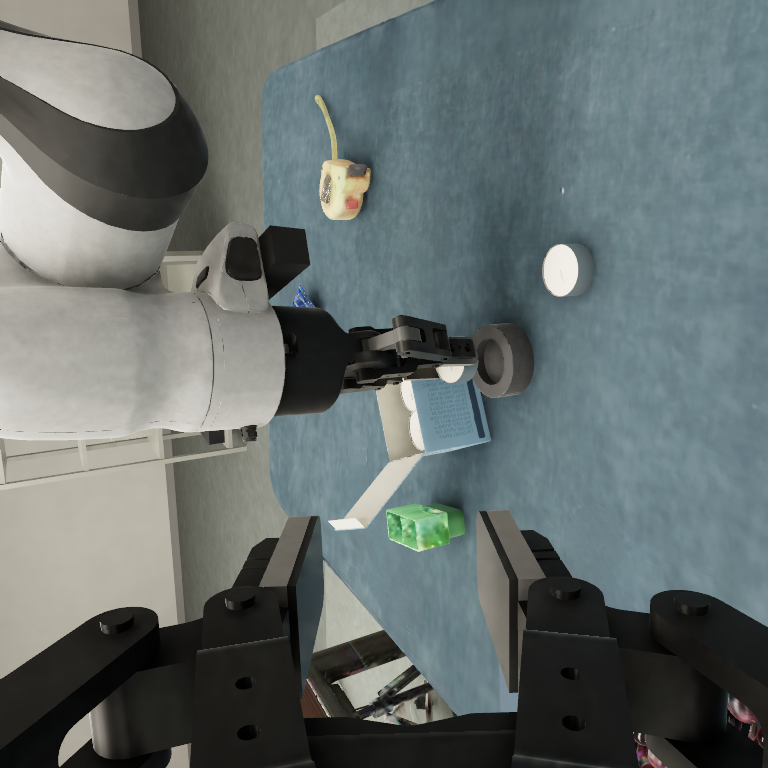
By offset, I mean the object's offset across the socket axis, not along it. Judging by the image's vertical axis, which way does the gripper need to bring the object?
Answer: Down
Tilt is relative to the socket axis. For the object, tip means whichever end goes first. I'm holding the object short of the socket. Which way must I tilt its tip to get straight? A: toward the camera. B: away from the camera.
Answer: A
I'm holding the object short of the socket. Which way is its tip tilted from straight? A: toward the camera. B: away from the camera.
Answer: B
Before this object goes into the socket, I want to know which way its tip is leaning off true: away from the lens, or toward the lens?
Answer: Away from the lens
